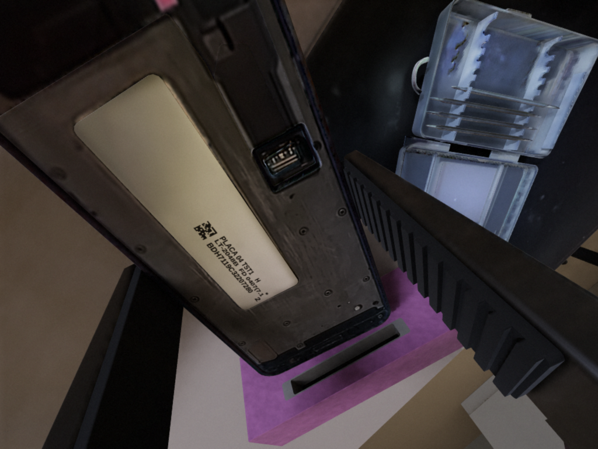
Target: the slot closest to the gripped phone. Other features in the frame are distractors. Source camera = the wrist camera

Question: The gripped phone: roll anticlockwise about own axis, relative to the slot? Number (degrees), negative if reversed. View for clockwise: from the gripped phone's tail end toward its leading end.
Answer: -1.5
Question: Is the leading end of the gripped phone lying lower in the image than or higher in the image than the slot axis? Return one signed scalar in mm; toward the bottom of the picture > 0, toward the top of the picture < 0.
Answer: 1.3
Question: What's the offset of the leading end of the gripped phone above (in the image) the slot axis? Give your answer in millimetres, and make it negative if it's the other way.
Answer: -1.3
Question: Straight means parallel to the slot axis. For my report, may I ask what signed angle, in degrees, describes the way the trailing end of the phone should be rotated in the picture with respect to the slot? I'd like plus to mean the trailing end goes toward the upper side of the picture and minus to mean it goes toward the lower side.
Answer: -8.9°
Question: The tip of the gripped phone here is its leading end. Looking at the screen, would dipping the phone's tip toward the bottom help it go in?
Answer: No
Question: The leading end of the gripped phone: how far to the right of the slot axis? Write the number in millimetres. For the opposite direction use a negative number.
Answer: 0.8
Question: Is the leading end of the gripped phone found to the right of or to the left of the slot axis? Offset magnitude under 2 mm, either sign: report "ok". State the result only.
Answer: ok
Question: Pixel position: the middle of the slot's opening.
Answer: [343, 358]
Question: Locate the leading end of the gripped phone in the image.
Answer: [327, 343]
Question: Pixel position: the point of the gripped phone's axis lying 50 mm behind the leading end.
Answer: [285, 281]
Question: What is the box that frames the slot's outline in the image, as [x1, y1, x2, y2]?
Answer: [290, 323, 401, 395]
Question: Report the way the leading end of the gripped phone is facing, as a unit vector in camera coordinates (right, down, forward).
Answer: [0.40, 0.75, 0.53]
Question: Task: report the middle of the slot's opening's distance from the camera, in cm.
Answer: 16.4 cm
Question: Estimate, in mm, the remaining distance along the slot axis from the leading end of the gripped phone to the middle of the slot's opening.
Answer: 30.2 mm
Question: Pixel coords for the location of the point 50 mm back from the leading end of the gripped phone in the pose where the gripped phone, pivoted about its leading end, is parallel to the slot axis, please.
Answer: [282, 299]
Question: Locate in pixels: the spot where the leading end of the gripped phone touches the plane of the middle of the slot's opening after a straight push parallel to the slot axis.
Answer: [345, 361]
